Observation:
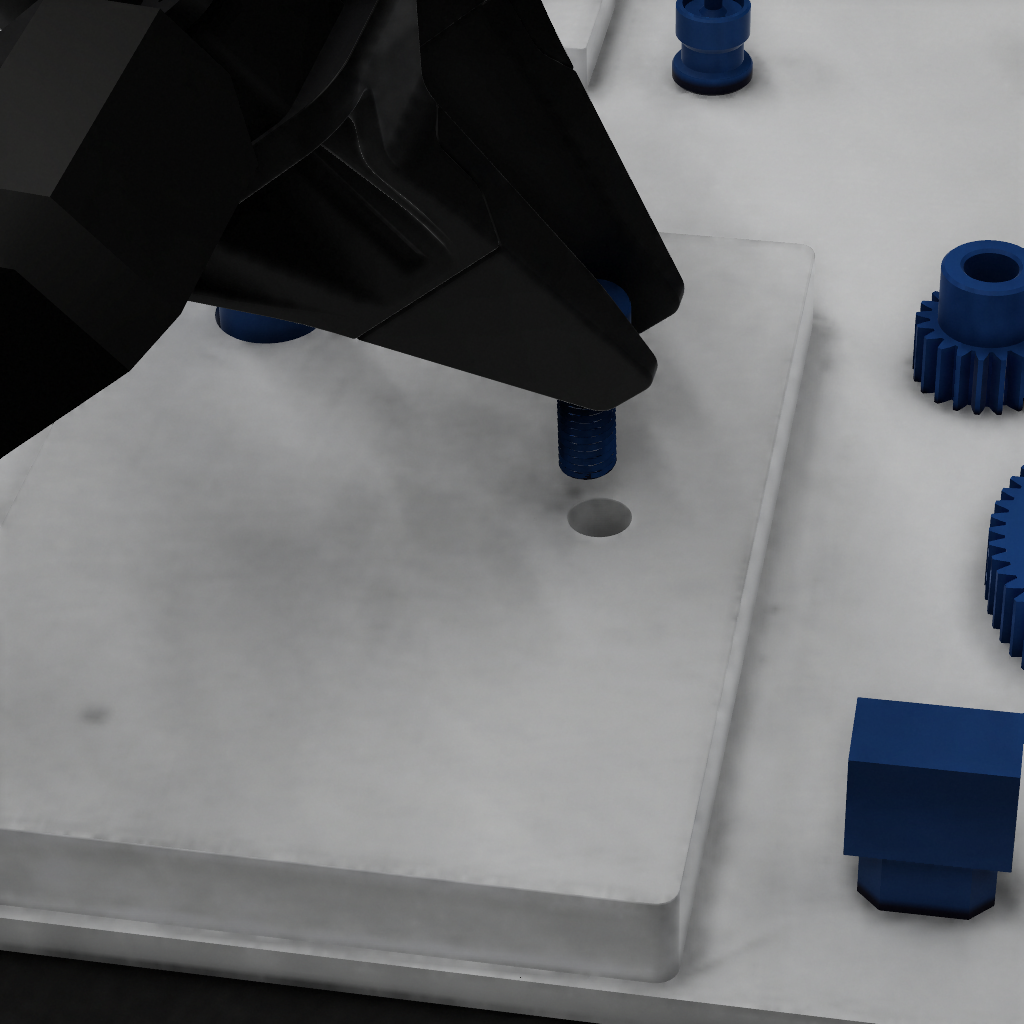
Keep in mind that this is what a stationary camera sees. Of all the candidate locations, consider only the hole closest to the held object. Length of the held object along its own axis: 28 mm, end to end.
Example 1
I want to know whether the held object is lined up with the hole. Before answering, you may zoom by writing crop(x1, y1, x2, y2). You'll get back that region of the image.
crop(480, 380, 700, 600)
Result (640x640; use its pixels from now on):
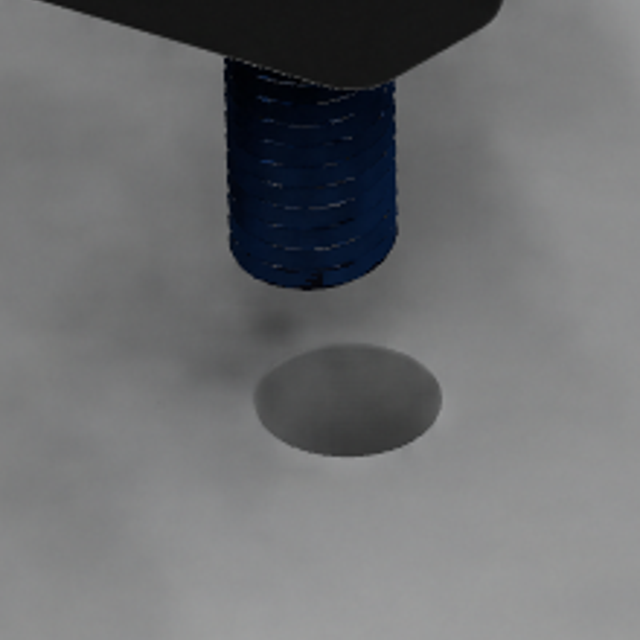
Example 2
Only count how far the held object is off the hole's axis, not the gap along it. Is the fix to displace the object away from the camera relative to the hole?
No
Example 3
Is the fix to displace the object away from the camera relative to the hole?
No
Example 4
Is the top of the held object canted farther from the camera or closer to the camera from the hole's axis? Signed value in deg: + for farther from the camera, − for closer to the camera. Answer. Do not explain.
-3.7
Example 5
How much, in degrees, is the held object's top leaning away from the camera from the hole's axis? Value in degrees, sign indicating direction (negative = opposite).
-3.7
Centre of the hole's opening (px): [347, 397]
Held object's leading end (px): [313, 239]
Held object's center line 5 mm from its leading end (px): [311, 160]
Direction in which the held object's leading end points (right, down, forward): [0.03, 0.75, 0.66]
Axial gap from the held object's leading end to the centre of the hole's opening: 0.0070 m
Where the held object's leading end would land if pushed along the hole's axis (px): [314, 355]
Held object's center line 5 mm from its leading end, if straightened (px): [312, 156]
